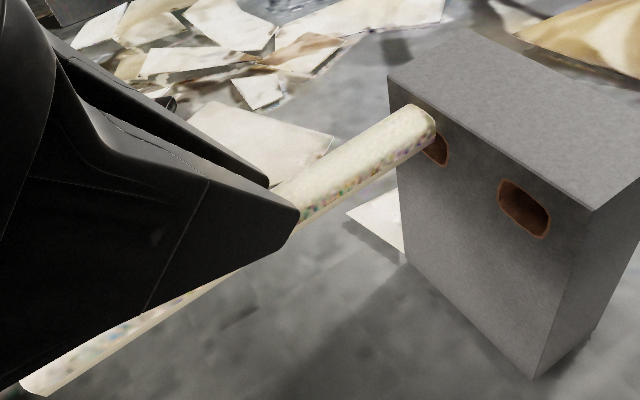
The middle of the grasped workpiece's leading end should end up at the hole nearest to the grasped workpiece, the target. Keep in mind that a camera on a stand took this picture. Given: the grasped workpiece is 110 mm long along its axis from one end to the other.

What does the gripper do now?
Move the grasped workpiece 5.4 mm down in the image and 4.2 mm away from the camera. Then slide it straight in.
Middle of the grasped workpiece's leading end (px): (424, 120)
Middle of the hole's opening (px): (429, 141)
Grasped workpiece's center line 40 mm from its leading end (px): (300, 199)

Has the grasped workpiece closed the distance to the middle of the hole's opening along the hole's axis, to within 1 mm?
Yes
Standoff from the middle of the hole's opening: 0.1 mm
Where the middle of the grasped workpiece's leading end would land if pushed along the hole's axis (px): (425, 120)
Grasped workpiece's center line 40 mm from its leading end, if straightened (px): (299, 198)
